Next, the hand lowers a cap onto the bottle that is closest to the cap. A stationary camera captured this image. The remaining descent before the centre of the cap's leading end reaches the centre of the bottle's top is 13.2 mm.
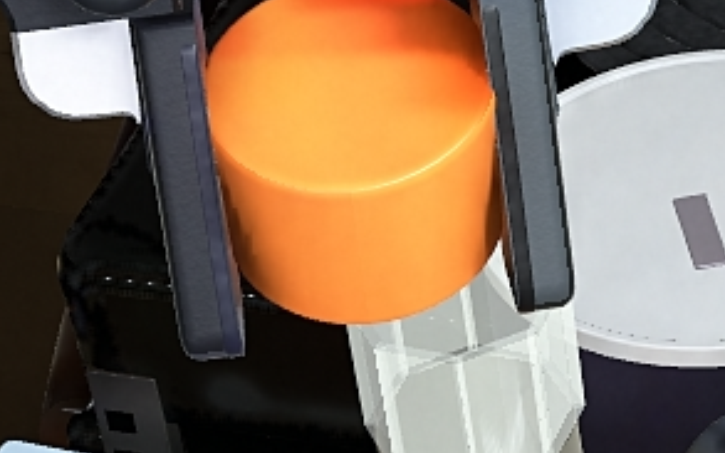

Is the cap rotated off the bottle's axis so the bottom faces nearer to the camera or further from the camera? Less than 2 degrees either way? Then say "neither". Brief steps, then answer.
Bottom at (366, 220)
20 mm back along its center line: (349, 95)
If it were straight, that would be at (340, 71)
The difference has a component of 22.2 px nearer to the camera
At about 5.36 px/mm, that's 22.2 / 5.36 = 4.1 mm
Its top leans asin(4.1 / 20) = 12° that way, so its bottom points further from the camera
So: Further
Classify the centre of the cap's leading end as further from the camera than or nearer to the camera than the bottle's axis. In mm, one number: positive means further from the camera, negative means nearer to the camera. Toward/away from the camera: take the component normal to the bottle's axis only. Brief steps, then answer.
Bottom at (366, 220), bottle at (455, 290)
Gap along the axis ≈ 13.2 mm
Pushed straight on, it lands at (382, 312)
Its miss has a component of 10.1 px nearer to the camera
Scale that way ≈ 5.55 px/mm
Offset = 10.1 / 5.55 = 1.8 mm
So: -1.8
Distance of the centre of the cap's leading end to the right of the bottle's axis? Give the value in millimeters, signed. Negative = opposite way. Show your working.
Bottom at (366, 220), bottle at (455, 290)
Gap along the axis ≈ 13.2 mm
Pushed straight on, it lands at (382, 312)
Its miss has a component of 75.7 px to the left
Scale that way ≈ 8.89 px/mm
Offset = 75.7 / 8.89 = 8.5 mm
So: -8.5
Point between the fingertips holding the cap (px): (378, 311)
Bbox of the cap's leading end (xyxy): [227, 117, 504, 328]
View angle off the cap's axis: 41 degrees
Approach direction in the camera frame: [0.11, 0.80, 0.59]
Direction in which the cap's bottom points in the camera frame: [0.06, 0.66, 0.75]
